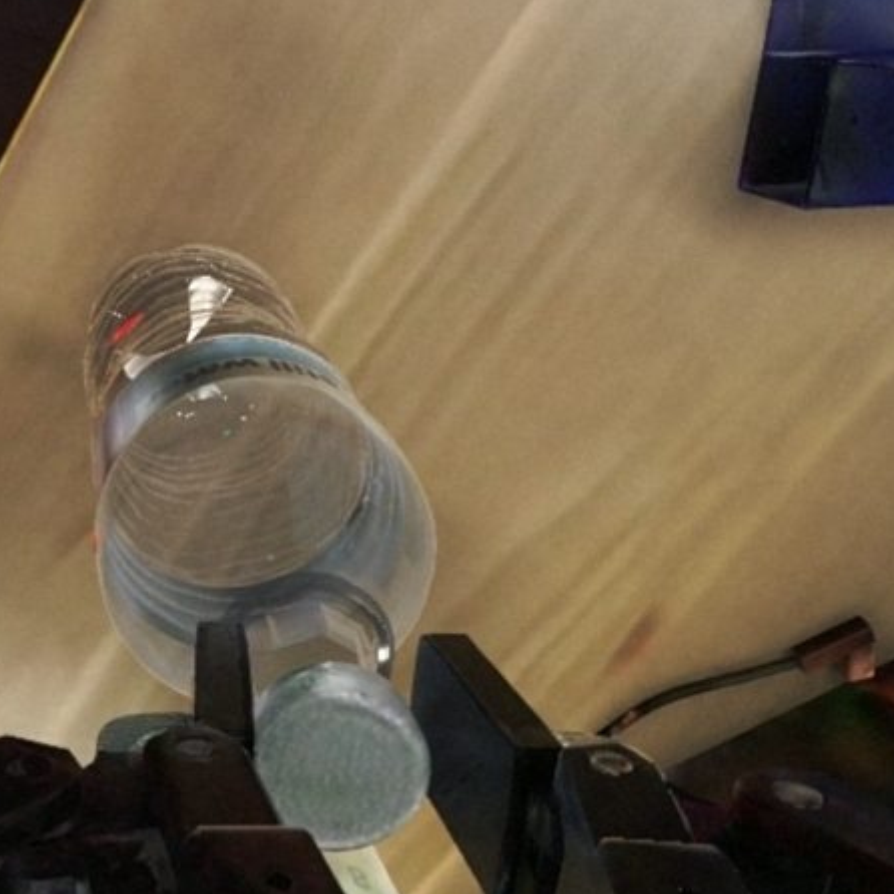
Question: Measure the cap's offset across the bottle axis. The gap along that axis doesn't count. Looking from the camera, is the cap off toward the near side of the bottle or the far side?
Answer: Far side

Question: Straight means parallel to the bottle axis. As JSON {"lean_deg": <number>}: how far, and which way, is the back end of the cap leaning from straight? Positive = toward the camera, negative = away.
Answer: {"lean_deg": 4}
